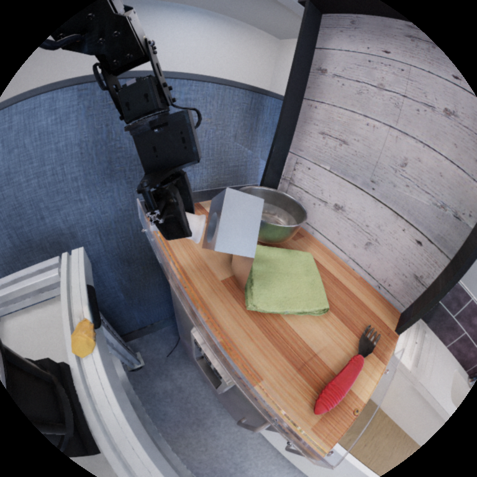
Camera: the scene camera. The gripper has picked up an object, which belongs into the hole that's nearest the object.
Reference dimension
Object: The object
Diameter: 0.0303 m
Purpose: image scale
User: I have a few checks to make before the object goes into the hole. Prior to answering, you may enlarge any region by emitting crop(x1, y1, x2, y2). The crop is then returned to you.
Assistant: crop(150, 190, 250, 290)
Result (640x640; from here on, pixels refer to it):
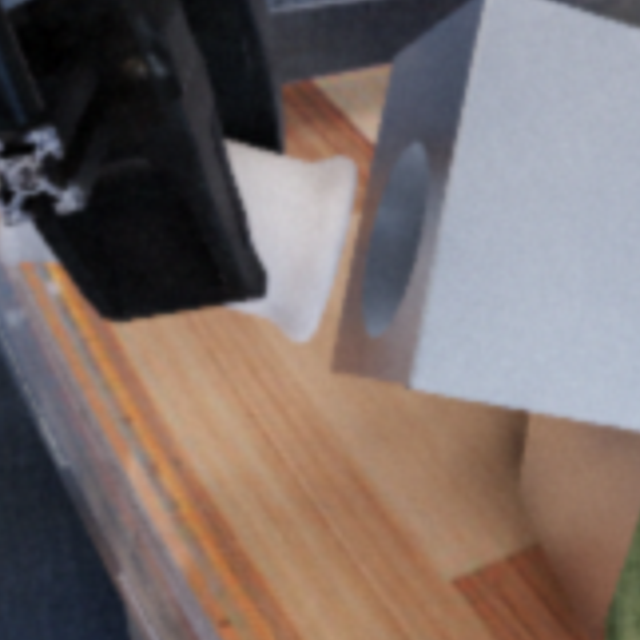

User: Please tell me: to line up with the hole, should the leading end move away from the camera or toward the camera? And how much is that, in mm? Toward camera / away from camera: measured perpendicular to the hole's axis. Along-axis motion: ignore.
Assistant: Can't tell exactly from this view: probably between 8.0 mm toward and 3.0 mm away. I'd look again from closer, or from another side.

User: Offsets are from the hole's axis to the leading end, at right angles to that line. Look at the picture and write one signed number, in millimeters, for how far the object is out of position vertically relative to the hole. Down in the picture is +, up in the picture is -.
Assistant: +4.1 mm

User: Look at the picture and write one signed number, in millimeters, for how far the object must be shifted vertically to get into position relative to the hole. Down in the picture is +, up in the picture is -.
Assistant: -4.1 mm

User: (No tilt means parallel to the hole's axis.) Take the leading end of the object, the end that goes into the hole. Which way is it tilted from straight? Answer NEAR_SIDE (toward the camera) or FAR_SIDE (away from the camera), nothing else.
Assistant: NEAR_SIDE

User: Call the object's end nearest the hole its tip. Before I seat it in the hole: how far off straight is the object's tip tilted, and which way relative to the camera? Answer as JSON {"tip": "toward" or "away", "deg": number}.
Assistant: {"tip": "toward", "deg": 5.0}
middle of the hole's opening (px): [393, 239]
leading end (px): [331, 252]
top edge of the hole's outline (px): [415, 142]
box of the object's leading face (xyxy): [305, 160, 359, 345]
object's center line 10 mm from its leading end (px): [270, 235]
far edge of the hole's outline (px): [370, 235]
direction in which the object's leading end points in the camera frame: [0.92, 0.25, 0.31]
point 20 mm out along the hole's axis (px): [269, 211]
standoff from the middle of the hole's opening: 8.1 mm
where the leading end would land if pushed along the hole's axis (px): [379, 262]
